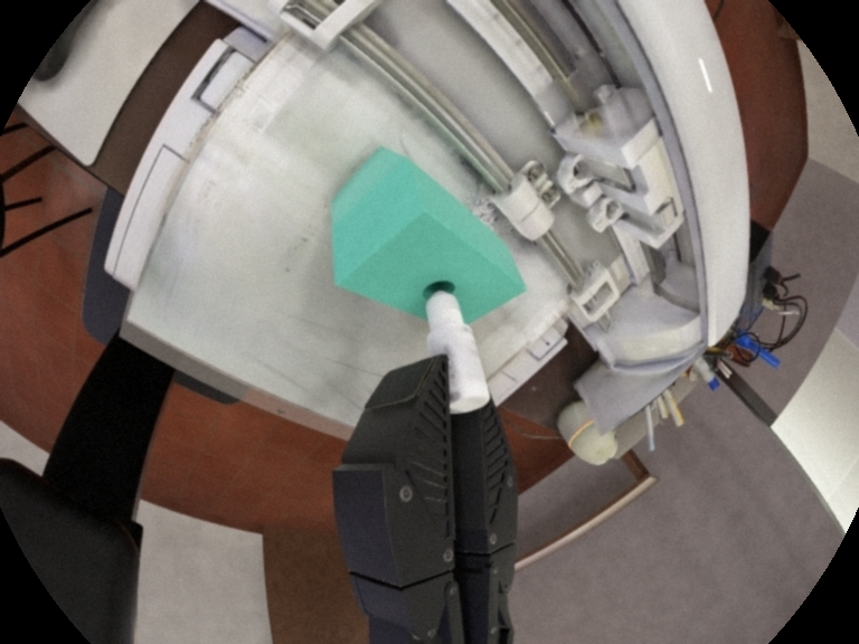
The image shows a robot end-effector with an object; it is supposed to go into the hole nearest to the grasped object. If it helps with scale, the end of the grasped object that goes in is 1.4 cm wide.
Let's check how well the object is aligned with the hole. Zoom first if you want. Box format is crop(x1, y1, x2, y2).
crop(400, 250, 550, 400)
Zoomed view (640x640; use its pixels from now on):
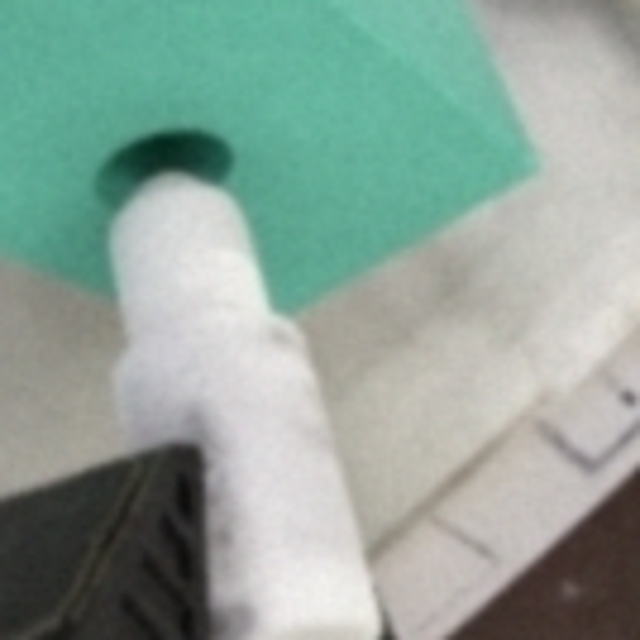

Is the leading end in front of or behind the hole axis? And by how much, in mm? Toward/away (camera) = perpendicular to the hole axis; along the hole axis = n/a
behind, 0.2 mm

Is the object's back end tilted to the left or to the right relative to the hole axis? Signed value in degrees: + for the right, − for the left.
-2

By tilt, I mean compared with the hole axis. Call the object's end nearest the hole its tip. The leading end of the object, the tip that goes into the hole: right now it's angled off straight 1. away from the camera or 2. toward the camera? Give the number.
1

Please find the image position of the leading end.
(166, 190)

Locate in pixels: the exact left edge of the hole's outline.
(94, 194)

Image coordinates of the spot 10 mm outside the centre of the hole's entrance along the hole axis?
(187, 254)

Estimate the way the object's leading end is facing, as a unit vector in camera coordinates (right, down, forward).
[-0.17, -0.81, 0.55]

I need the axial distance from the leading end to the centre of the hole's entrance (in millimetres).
1.9 mm

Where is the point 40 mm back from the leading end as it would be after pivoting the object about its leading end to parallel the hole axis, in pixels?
(267, 549)

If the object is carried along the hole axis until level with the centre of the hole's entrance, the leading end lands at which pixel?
(161, 175)

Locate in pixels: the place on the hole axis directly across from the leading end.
(168, 189)
